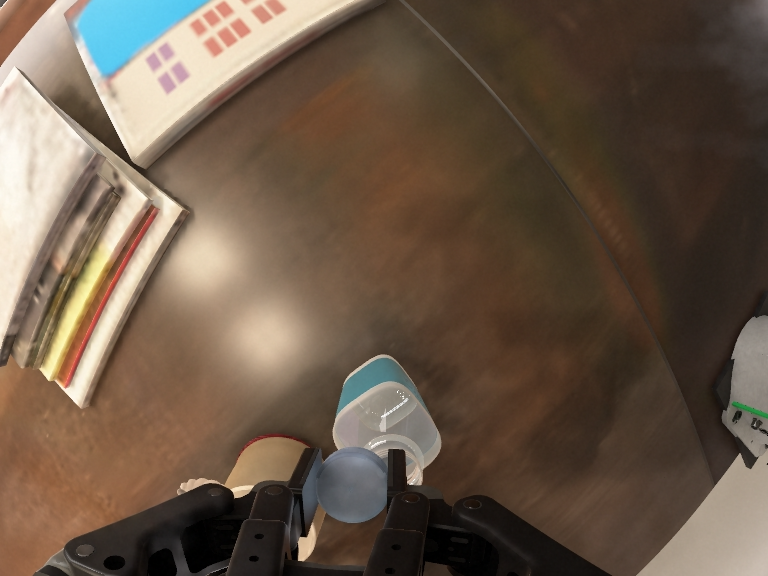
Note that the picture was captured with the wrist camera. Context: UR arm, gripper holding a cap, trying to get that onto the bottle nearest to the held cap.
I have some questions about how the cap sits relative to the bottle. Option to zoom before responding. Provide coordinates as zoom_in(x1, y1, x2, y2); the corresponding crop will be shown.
zoom_in(210, 326, 460, 576)
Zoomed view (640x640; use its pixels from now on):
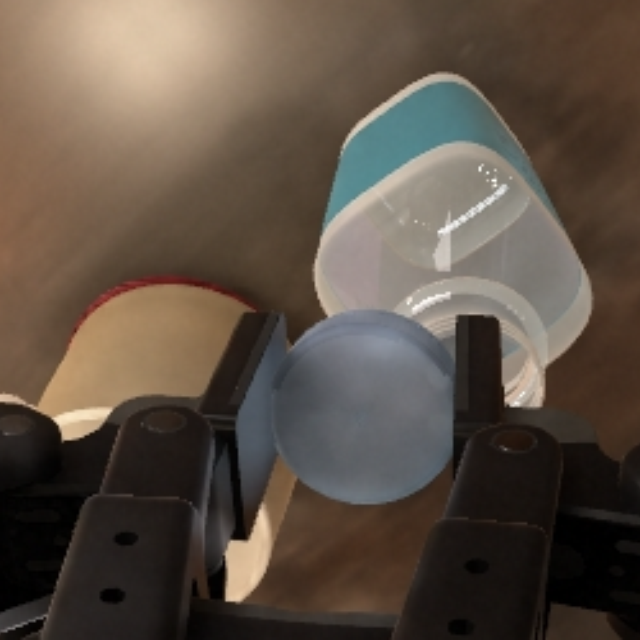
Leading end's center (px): (370, 395)
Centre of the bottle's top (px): (469, 394)
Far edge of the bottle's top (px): (471, 456)
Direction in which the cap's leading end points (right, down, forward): [0.00, 0.27, 0.96]
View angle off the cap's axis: 14°
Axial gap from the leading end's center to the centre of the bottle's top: 5.1 mm
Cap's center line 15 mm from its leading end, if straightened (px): (367, 440)
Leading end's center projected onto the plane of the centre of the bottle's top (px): (371, 382)

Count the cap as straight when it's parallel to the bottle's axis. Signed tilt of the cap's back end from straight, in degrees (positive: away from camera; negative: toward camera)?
-16°

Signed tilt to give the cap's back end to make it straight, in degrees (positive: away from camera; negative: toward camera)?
+16°

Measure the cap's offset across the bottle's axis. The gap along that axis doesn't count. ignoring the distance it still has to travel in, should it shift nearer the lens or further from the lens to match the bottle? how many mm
further from the lens, 3.3 mm

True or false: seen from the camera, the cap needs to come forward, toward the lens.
False

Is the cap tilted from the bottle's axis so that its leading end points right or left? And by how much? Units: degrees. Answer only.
Right, 2°
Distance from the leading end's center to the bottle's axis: 17.3 mm
